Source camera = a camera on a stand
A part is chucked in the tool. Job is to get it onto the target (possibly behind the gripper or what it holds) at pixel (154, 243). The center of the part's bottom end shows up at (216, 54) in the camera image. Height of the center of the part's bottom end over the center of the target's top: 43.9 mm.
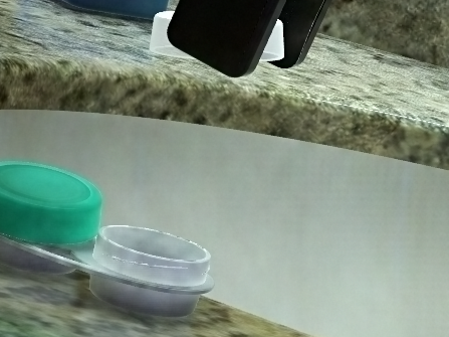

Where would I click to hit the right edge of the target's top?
(211, 256)
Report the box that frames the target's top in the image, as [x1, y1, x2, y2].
[98, 224, 211, 261]
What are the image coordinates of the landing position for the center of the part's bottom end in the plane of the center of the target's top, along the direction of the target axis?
(175, 231)
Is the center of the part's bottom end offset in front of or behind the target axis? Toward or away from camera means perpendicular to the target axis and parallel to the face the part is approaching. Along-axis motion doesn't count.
behind
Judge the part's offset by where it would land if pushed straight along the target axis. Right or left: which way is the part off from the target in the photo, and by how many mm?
Right, 4 mm
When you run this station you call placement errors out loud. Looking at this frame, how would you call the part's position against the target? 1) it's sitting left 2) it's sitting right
2
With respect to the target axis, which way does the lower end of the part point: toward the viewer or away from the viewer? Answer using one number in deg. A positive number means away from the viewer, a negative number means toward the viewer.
-4
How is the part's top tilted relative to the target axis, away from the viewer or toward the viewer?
away
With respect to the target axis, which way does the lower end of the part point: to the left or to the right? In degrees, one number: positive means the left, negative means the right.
-10
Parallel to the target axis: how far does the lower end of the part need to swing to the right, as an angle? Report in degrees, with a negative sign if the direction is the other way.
-10
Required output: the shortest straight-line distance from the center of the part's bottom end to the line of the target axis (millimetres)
17 mm
